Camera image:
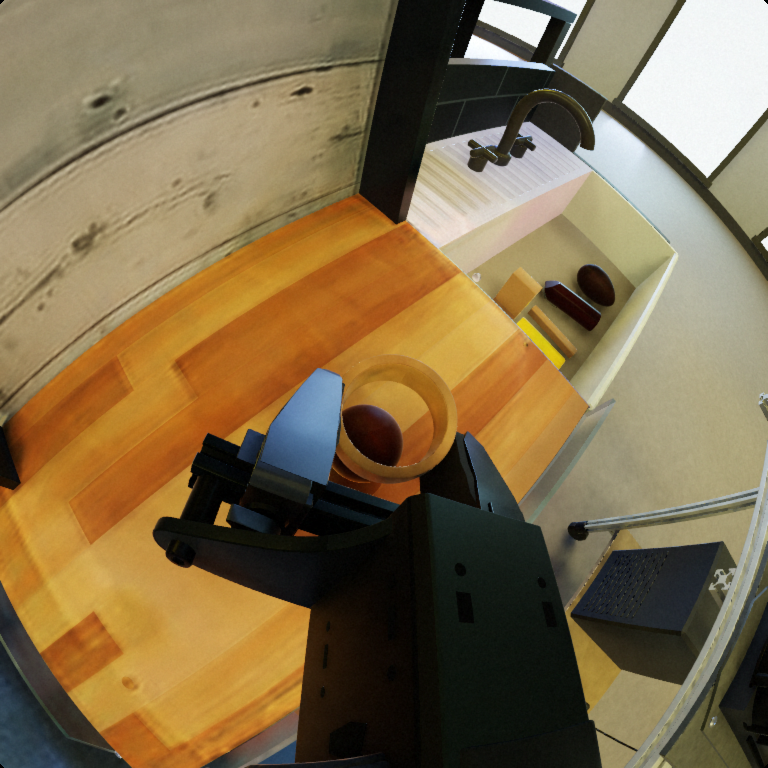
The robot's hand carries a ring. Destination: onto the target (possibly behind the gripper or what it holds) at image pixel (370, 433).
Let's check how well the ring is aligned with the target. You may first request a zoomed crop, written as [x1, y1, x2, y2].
[320, 330, 500, 510]
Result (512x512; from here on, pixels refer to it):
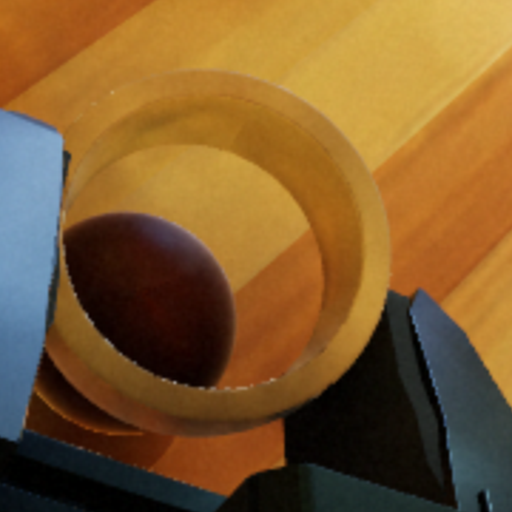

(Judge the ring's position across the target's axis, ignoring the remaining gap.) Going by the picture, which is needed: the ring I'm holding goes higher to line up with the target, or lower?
lower

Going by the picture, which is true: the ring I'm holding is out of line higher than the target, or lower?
higher

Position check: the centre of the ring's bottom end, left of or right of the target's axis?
Right

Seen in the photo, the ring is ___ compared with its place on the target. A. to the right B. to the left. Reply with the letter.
A

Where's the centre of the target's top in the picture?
(142, 293)

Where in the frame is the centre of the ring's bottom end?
(191, 272)

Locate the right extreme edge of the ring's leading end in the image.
(350, 278)

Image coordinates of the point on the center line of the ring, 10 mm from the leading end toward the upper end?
(207, 249)

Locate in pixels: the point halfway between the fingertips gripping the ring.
(192, 259)

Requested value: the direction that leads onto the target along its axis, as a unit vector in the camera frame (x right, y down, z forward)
[-0.18, 0.37, 0.91]

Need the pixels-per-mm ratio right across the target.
8.0

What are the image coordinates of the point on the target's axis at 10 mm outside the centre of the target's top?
(155, 271)

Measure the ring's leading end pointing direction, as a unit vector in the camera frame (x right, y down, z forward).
[-0.17, 0.36, 0.92]

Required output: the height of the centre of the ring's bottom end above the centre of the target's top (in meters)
0.0030

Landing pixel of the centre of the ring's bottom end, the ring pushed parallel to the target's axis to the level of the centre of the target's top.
(186, 278)

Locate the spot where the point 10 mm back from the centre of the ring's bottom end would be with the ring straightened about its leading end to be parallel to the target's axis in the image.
(208, 248)

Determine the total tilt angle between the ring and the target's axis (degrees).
1
